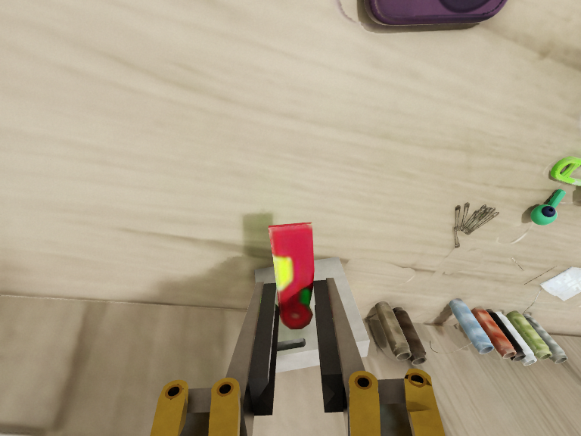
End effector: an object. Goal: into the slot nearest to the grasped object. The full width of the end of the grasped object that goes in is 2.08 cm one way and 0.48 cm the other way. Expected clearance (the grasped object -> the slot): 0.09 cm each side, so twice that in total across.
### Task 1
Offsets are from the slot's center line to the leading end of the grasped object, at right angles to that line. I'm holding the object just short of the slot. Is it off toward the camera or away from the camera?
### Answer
It's off toward the camera.
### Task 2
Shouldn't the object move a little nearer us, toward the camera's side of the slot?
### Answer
No
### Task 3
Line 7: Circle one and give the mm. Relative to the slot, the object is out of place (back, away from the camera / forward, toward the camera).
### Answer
Forward, toward the camera, 3.3 mm
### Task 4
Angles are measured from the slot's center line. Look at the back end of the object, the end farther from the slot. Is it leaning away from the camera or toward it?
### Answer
Away
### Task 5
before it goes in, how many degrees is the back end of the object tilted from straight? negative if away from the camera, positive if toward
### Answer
-15°
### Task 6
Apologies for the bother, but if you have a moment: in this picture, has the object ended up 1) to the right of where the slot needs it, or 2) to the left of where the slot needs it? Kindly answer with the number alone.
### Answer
1
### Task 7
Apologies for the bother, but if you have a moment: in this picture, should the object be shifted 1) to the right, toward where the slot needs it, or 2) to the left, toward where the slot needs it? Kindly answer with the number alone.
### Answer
2
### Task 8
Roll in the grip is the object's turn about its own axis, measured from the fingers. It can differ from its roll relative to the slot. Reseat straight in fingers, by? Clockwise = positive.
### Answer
+6°
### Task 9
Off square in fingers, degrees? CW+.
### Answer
-6°
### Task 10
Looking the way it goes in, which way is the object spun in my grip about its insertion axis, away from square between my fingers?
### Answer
Counterclockwise
